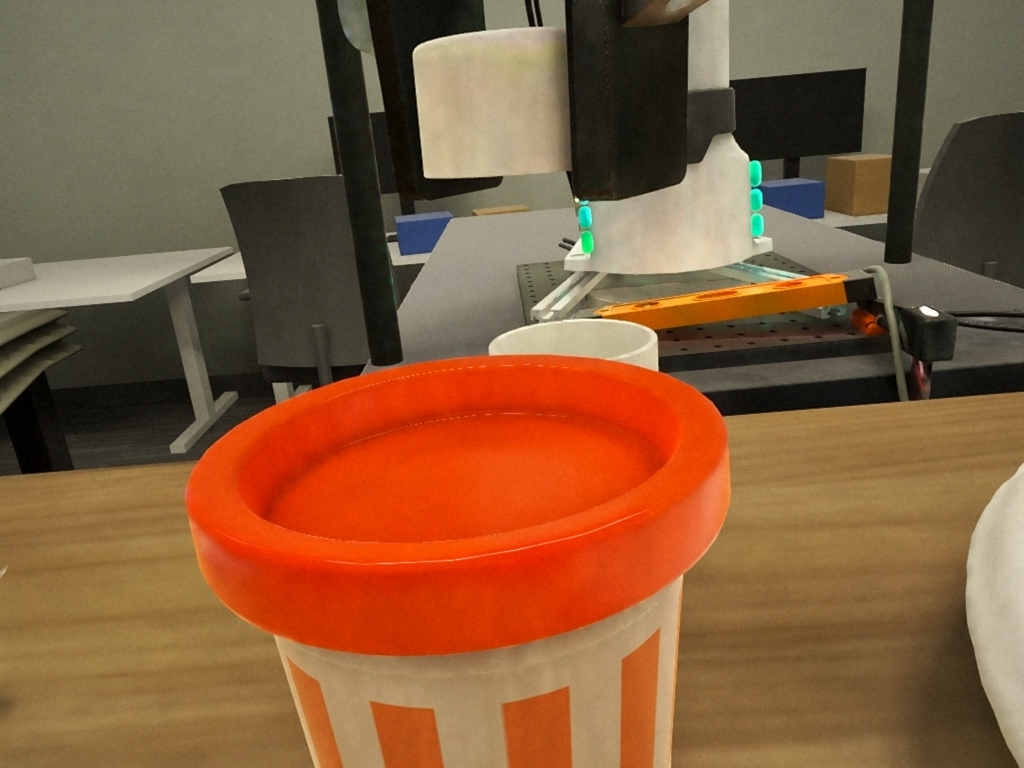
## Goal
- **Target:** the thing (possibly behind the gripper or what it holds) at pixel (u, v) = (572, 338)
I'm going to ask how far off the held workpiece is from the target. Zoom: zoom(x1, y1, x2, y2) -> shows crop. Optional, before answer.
zoom(390, 30, 890, 530)
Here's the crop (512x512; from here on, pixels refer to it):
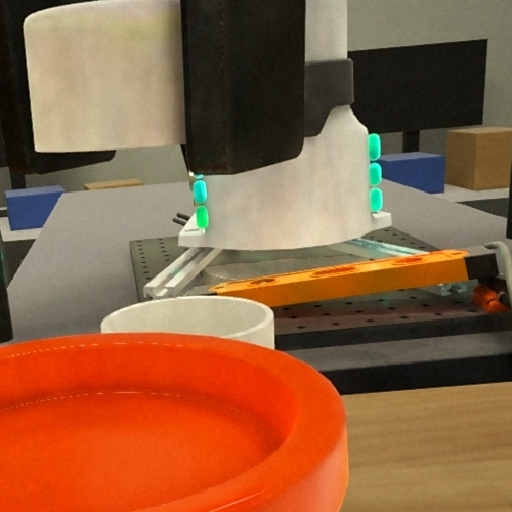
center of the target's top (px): (186, 316)

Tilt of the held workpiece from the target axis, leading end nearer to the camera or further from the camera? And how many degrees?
1 deg nearer

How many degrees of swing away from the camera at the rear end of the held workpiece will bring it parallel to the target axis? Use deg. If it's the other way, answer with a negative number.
-1

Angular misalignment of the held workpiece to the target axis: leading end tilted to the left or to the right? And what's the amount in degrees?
1 deg left

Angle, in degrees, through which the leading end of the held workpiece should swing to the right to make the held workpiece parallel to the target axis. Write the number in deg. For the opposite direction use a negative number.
+1
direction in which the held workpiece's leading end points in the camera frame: [0.07, 0.95, 0.31]
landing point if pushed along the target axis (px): (150, 317)
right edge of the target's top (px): (274, 310)
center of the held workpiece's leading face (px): (136, 144)
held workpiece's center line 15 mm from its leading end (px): (130, 44)
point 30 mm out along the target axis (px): (175, 136)
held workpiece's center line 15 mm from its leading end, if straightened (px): (128, 44)
